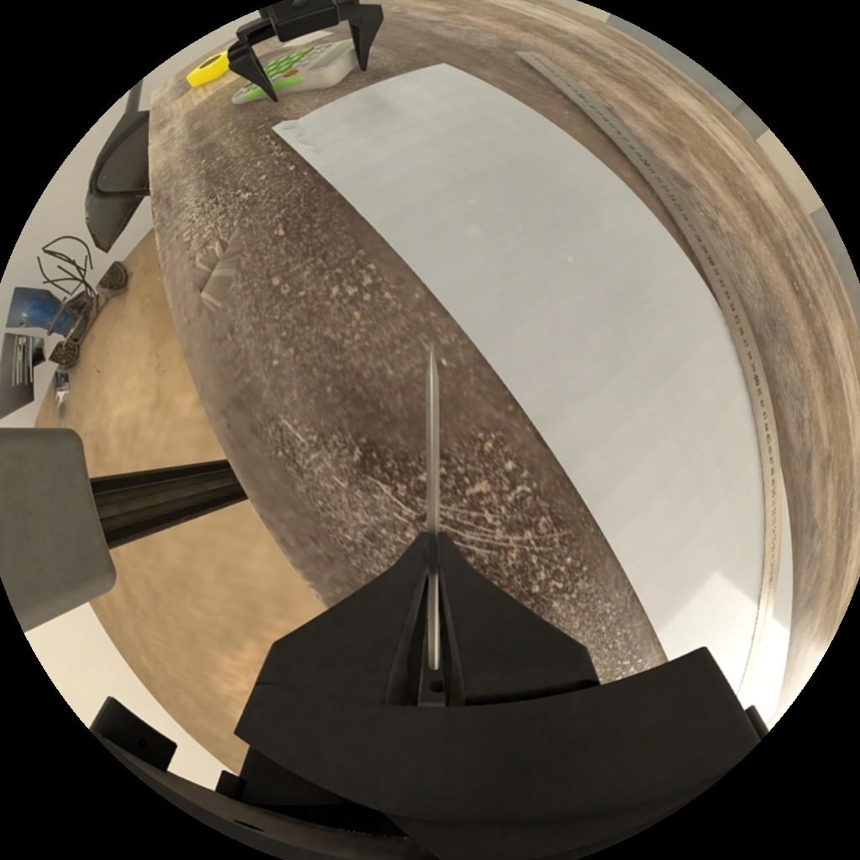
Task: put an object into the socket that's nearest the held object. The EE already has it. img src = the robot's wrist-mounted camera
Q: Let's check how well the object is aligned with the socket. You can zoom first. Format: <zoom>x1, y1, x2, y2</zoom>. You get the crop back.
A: <zoom>380, 610, 490, 720</zoom>
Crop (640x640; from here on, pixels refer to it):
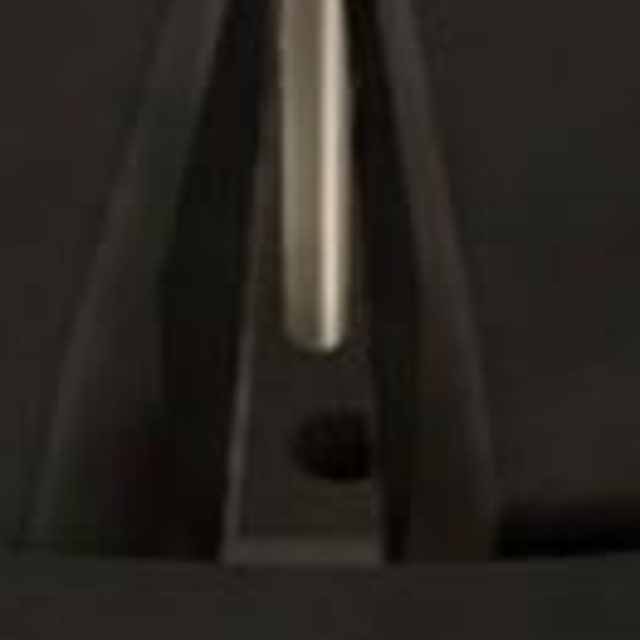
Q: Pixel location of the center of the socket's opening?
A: [344, 445]
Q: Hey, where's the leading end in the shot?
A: [316, 335]
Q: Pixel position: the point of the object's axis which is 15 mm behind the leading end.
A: [316, 194]
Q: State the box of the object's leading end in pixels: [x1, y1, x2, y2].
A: [286, 316, 347, 355]
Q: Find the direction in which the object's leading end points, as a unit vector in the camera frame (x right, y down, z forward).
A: [0.01, 1.00, 0.01]
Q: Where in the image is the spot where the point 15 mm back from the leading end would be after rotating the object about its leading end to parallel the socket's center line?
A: [312, 193]
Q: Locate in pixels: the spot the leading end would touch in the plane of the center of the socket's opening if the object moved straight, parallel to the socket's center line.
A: [318, 387]
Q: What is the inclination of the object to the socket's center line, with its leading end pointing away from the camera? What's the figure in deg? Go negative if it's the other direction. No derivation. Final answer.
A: +0.5
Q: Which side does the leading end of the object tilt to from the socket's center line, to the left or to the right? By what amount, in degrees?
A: 1.0 deg left
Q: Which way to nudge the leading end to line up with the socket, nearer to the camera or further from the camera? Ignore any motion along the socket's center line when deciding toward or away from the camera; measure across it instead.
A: nearer
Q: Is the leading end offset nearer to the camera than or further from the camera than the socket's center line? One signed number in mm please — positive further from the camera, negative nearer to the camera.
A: +6.7
